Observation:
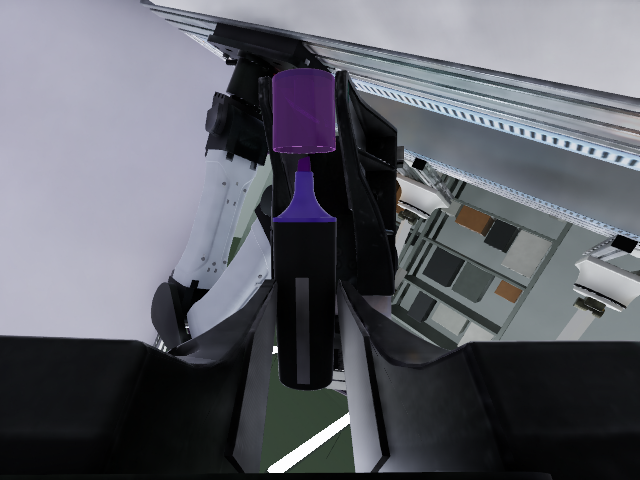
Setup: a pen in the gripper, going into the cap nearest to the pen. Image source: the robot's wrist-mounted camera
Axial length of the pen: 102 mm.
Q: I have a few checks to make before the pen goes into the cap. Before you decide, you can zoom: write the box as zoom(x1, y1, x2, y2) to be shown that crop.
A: zoom(250, 130, 360, 240)
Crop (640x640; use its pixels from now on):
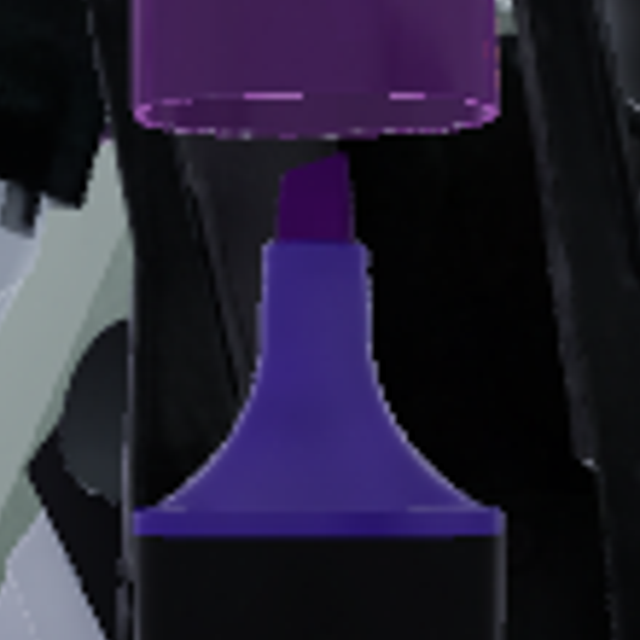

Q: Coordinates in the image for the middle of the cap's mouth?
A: x=316, y=116

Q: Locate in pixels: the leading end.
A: x=316, y=154

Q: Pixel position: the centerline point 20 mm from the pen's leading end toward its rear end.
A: x=318, y=428

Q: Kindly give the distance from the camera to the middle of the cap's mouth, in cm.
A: 15.0 cm

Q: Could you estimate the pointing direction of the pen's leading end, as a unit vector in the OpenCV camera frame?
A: [0.00, -1.00, -0.09]

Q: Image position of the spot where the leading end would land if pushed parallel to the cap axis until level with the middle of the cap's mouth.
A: x=315, y=112

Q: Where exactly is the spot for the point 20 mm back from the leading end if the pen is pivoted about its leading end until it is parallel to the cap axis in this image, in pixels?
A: x=318, y=428

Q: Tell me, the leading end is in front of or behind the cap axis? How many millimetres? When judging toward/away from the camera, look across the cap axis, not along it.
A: Hard to tell from this view: probably between 7 mm in front and 3 mm behind. A closer look or another angle would help.

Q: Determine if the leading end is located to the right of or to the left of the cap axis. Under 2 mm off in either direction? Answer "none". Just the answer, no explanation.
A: none

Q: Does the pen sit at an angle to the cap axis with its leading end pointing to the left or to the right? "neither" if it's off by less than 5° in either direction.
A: neither
